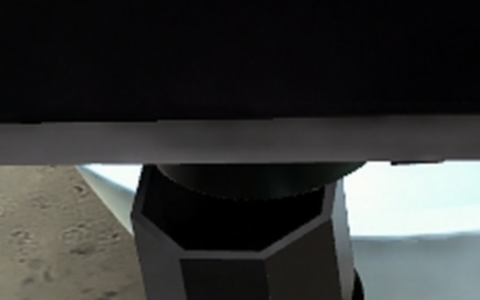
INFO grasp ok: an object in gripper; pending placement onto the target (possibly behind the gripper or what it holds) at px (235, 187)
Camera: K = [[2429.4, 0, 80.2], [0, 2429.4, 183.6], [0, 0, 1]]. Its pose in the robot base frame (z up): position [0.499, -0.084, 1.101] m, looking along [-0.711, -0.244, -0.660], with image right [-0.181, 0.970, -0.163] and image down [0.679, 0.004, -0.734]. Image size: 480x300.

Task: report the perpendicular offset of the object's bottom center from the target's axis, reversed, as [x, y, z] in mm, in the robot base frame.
[8.7, -4.1, 0.0]

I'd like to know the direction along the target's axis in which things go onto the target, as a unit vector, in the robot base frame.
[0.00, 0.00, -1.00]

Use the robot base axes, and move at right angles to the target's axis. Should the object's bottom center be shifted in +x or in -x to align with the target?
+x

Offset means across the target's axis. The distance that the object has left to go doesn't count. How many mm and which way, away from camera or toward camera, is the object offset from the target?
7.5 mm away from the camera.

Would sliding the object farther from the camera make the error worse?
Yes

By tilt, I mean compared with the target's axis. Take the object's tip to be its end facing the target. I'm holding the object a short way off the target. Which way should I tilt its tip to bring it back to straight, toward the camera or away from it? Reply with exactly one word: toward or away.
away

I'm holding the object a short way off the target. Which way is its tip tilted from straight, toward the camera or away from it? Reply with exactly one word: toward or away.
toward

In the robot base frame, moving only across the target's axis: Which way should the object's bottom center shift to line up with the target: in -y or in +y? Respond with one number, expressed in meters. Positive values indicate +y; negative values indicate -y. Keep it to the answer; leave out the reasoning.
-0.0041
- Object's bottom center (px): x=271, y=125
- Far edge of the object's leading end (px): x=259, y=56
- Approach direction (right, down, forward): [0.16, 0.73, 0.66]
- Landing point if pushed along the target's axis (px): x=274, y=144
